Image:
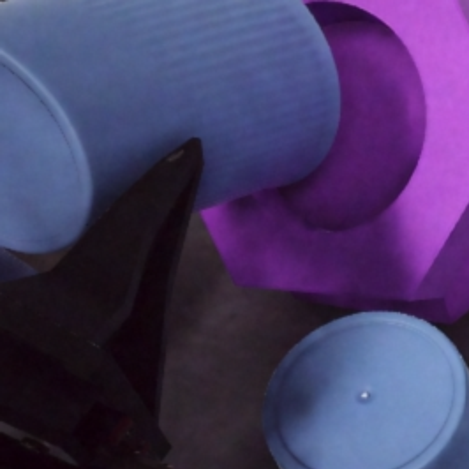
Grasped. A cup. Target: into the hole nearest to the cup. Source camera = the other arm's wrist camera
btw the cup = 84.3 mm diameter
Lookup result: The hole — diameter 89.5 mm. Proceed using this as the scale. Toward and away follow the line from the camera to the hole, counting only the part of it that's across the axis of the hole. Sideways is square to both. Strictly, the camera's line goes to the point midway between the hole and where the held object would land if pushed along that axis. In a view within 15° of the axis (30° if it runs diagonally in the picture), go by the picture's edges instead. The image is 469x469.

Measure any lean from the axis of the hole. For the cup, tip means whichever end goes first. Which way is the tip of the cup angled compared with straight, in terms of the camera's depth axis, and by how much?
Away from the camera, 10°
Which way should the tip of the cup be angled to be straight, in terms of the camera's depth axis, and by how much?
Toward the camera, 10°
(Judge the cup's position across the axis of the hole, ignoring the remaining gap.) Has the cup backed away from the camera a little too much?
Yes
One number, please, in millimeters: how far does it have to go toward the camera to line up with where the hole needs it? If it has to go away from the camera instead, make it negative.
+27.0 mm
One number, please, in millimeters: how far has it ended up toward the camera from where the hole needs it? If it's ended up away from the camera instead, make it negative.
-27.0 mm
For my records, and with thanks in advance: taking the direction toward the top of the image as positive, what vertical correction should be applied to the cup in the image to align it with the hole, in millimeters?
-3.1 mm
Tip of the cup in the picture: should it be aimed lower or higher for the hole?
lower
